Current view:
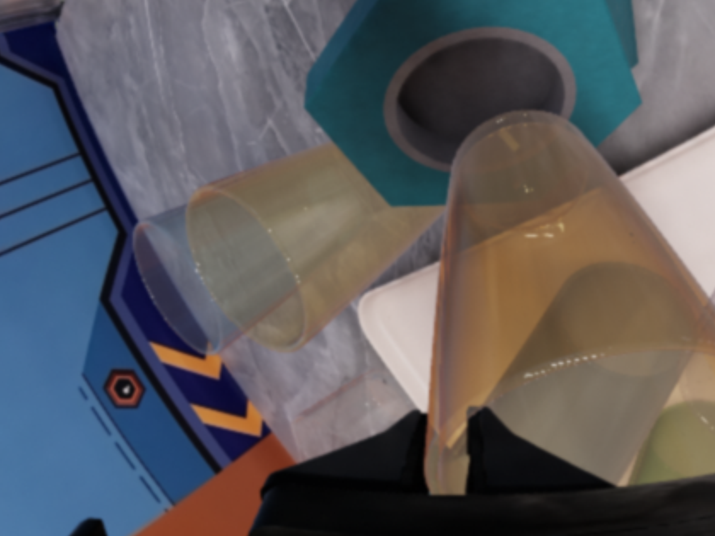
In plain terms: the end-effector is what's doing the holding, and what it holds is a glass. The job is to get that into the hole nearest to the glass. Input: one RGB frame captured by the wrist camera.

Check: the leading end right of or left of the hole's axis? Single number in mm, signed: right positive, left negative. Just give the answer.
9.7
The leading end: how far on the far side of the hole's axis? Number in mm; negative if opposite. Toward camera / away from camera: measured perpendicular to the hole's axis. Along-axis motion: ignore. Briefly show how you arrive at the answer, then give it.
Leading end at [523, 174], hole at [481, 107]
Gap along the axis ≈ 10.8 mm
Pushed straight in, it lands at [518, 155]
Its miss has a component of 55.2 px farther from the camera
Scale that way ≈ 1.73 px/mm
Offset = 55.2 / 1.73 = 31.9 mm
So: 31.9
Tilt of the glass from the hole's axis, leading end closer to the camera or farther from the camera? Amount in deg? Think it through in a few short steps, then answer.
Leading end at [523, 174]
50 mm back along its center line: [544, 245]
If it were straight, that would be at [550, 274]
The difference has a component of 23.1 px closer to the camera
At about 1.5 px/mm, that's 23.1 / 1.5 = 15.4 mm
Its back end leans asin(15.4 / 50) = 18° that way, so its leading end points farther from the camera
So: farther, 18°
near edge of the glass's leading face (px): [507, 111]
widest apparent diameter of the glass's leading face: 144 px
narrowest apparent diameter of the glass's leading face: 122 px
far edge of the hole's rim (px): [496, 163]
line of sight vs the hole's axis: 43°
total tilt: 18°
